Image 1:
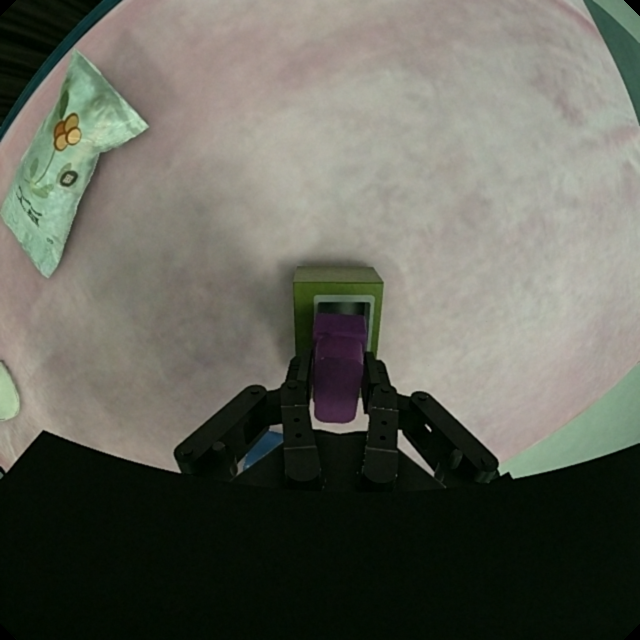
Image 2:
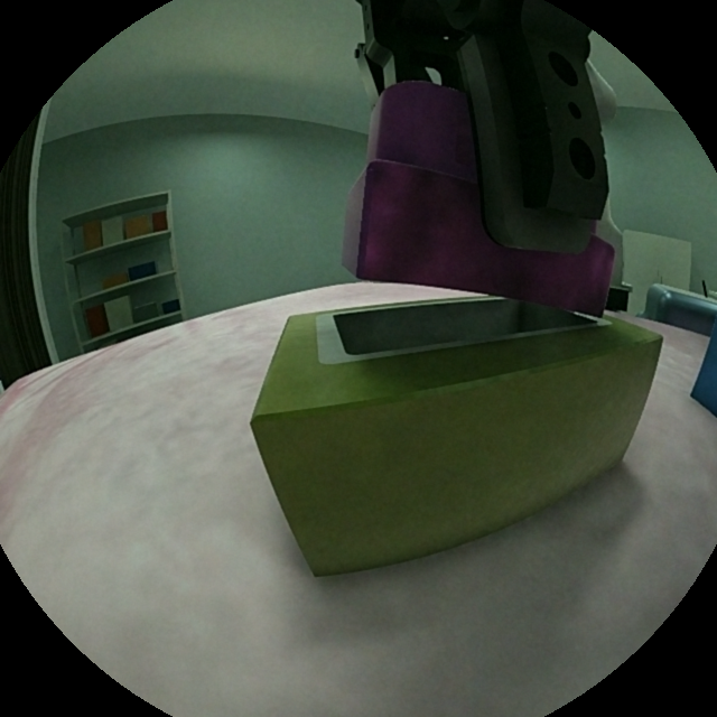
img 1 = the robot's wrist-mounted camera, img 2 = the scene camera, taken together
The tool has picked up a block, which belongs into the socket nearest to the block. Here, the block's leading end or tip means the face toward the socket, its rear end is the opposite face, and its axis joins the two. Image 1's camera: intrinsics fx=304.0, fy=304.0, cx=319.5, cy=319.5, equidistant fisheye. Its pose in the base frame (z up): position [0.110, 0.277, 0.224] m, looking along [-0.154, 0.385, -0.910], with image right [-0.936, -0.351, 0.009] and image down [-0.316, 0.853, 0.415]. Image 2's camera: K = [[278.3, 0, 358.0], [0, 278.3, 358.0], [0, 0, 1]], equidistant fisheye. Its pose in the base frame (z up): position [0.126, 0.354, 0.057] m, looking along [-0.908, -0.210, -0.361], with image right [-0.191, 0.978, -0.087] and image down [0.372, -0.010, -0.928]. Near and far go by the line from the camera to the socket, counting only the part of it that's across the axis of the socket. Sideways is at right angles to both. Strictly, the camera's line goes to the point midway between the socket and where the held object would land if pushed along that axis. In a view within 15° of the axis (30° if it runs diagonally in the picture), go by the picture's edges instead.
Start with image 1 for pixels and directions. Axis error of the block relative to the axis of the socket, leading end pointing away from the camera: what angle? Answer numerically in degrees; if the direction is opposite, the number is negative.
-9
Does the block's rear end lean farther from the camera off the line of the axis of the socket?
yes
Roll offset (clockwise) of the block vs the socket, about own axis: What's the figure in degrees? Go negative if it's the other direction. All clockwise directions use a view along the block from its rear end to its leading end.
1
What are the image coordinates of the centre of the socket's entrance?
(342,346)
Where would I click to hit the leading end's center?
(337,353)
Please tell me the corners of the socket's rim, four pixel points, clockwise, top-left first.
(317,301), (370,301), (363,384), (317,385)
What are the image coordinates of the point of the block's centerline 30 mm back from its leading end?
(336,385)
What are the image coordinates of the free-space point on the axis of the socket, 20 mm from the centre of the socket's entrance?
(344,362)
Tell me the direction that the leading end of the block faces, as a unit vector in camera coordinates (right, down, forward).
[0.05, -0.56, 0.82]
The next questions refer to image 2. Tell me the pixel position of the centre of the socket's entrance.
(470,314)
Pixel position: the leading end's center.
(481,286)
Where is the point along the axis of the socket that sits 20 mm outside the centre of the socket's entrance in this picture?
(469,234)
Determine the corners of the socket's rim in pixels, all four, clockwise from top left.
(332,314), (522,297), (600,322), (346,356)
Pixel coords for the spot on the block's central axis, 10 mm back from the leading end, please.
(488,244)
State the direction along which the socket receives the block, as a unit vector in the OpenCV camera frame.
[0.09, 0.93, 0.36]
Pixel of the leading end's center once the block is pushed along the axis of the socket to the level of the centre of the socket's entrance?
(480,318)
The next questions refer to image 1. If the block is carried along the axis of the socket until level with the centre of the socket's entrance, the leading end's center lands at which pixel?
(336,347)
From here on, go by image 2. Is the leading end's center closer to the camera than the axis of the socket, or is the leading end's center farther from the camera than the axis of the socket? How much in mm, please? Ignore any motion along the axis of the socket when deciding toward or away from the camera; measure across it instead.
closer, 3.1 mm
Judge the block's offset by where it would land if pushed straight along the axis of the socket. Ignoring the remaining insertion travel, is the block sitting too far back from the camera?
No.
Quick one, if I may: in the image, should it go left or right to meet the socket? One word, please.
left
